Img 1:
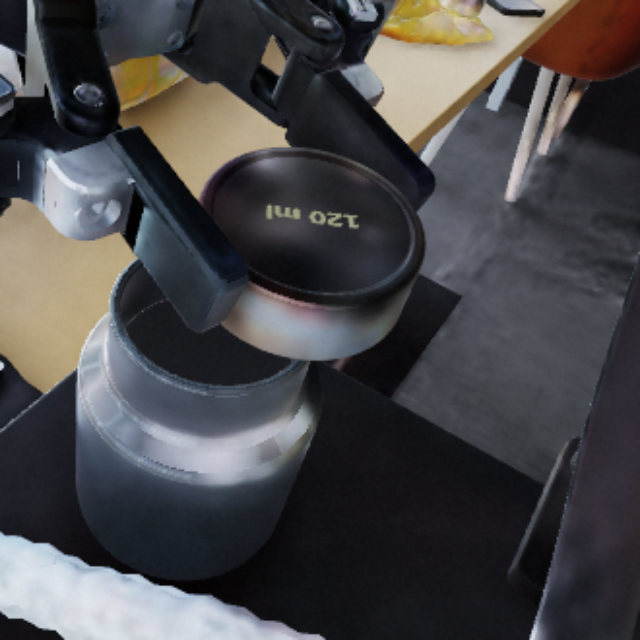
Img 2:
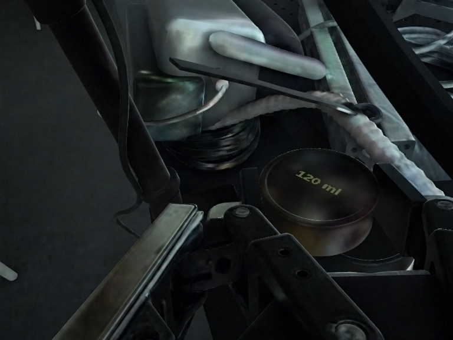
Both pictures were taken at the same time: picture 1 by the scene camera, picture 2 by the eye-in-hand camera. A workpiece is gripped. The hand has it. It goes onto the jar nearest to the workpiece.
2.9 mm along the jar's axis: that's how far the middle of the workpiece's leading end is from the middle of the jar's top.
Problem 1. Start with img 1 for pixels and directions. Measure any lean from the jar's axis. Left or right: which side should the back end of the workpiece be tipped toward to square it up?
Right
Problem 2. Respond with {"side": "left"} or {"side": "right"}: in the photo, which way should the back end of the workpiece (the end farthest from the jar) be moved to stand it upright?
{"side": "right"}
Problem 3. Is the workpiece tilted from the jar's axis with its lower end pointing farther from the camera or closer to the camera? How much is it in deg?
Farther, 4 degrees
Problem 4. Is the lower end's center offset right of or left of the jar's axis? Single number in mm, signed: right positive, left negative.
15.4
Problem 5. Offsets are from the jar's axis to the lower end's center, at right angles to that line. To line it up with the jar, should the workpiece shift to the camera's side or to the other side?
the camera's side
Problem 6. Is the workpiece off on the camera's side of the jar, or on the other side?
the other side
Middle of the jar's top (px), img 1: (216,306)
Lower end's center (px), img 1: (297,274)
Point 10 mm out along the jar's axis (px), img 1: (223,270)
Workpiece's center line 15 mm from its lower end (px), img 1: (311,222)
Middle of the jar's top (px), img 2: (363,218)
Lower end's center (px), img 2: (314,211)
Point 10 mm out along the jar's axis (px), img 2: (366,201)
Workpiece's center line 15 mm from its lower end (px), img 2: (317,185)
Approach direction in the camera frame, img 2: [0.11, 0.77, 0.63]
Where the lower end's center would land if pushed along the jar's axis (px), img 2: (313,216)
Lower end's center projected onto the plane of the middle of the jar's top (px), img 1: (294,284)
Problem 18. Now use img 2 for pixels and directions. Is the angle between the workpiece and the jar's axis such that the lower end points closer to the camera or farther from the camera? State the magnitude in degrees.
Closer, 2 degrees
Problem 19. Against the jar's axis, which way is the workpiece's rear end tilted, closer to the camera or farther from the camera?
Farther
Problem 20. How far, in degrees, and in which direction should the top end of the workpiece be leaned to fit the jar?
4° to the left
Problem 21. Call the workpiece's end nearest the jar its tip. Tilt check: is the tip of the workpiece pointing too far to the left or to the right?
left
